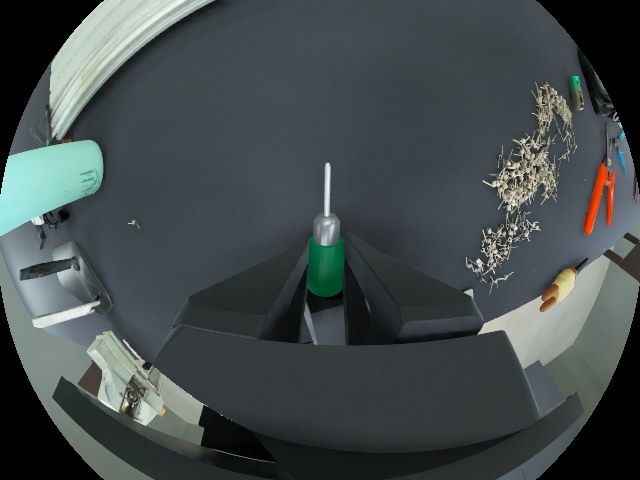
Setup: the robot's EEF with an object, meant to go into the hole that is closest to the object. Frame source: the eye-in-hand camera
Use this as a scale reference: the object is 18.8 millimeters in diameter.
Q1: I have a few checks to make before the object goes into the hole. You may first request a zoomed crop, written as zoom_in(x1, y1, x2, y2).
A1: zoom_in(220, 160, 430, 370)
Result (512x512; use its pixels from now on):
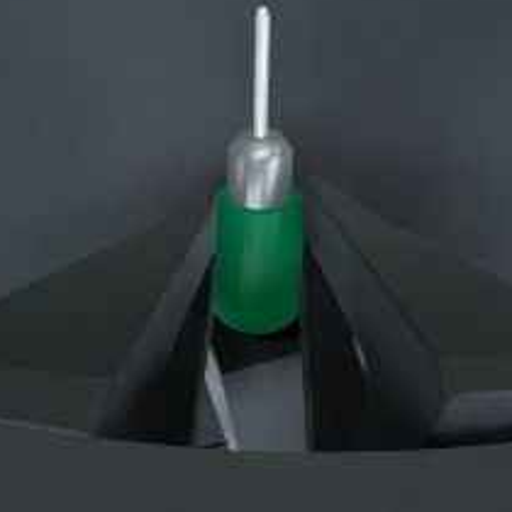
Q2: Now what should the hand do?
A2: Swing the object's rear end 8° left and 3° away from the camera, pivoting on its leading end. Shift the object 5 mm right and 1 mm toward the camera. Then push it straight in.
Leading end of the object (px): [256, 308]
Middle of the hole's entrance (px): [281, 312]
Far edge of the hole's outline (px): [277, 288]
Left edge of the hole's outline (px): [236, 318]
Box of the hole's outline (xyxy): [236, 287, 327, 340]
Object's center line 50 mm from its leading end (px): [261, 75]
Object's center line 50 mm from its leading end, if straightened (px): [220, 75]
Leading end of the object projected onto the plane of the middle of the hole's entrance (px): [257, 313]
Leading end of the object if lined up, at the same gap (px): [280, 306]
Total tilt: 9°
